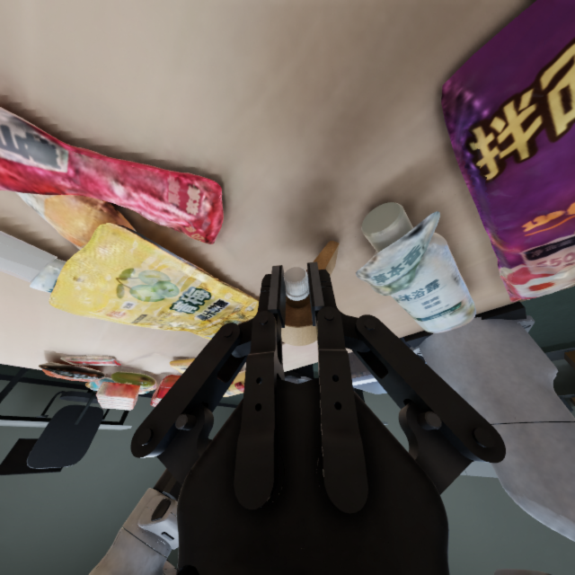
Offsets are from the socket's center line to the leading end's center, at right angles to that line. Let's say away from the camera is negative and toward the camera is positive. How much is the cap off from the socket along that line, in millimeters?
+6.3 mm

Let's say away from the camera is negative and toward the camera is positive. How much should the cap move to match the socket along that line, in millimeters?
-6.3 mm
